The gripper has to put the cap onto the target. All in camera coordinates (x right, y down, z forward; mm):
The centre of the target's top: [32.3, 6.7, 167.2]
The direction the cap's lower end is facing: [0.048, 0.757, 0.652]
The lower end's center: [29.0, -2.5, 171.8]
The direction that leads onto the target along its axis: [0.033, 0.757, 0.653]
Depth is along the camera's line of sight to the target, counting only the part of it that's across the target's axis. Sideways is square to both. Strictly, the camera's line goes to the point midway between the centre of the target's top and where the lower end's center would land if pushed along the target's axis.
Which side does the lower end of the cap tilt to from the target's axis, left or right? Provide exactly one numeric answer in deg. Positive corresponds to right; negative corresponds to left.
+1

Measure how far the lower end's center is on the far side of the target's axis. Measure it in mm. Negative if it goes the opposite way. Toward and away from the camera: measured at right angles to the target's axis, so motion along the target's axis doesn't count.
+8.6

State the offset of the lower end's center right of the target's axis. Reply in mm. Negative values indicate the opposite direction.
-5.1
